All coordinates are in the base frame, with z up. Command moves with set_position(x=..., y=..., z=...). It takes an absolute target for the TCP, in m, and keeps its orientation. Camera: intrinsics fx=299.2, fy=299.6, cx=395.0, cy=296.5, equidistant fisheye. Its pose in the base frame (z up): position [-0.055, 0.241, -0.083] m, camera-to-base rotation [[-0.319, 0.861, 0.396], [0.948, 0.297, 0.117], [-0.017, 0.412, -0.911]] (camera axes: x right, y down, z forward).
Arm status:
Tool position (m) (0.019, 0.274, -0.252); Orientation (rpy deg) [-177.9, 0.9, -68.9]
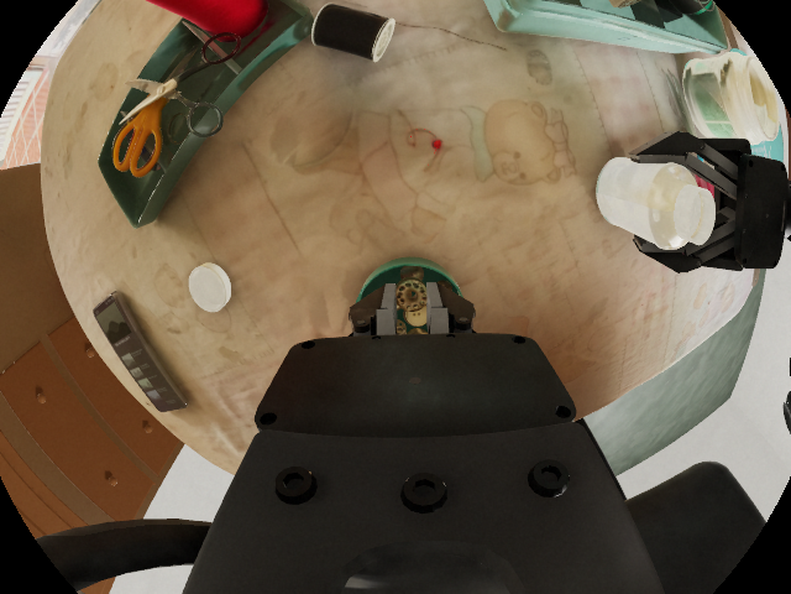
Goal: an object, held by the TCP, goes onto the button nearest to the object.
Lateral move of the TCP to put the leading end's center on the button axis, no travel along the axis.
set_position(x=0.019, y=0.276, z=-0.252)

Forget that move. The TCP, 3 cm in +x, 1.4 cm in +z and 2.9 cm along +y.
set_position(x=0.049, y=0.303, z=-0.238)
